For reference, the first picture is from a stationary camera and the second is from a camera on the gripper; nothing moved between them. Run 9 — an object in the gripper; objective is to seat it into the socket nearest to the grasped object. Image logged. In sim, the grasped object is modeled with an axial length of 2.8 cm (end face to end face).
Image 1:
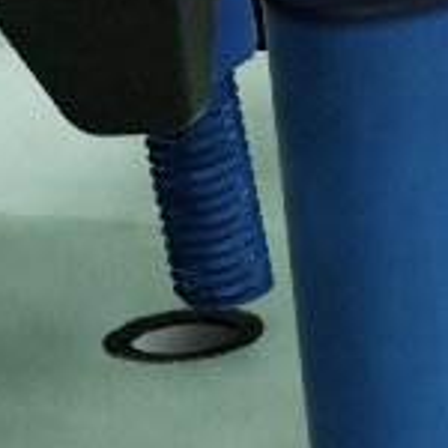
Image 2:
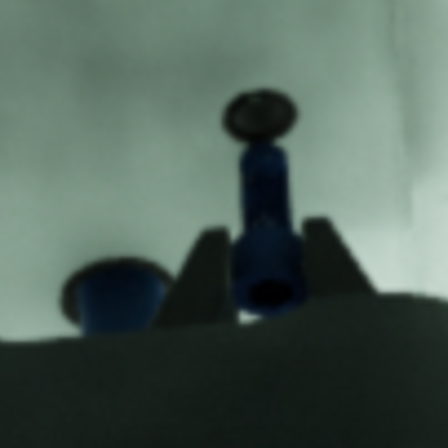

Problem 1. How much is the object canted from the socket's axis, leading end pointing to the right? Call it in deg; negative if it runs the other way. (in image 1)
4
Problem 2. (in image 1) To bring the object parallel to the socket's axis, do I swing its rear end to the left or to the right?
right
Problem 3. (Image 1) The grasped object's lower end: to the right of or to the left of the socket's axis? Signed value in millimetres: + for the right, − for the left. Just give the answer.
4
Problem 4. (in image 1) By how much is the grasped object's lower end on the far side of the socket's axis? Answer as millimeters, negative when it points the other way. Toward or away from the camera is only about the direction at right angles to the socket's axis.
-3
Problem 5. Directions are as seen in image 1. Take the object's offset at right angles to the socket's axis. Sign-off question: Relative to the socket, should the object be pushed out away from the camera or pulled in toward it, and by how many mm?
Out away from the camera, 3 mm
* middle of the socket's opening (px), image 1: (183, 334)
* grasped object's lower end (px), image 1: (224, 288)
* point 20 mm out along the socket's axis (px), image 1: (156, 93)
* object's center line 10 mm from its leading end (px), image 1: (202, 173)
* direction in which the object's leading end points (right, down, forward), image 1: [0.18, 0.89, 0.41]
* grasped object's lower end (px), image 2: (263, 156)
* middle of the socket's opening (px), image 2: (260, 117)
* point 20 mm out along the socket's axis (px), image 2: (282, 206)
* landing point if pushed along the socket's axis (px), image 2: (258, 138)
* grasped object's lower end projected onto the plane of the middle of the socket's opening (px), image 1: (230, 342)
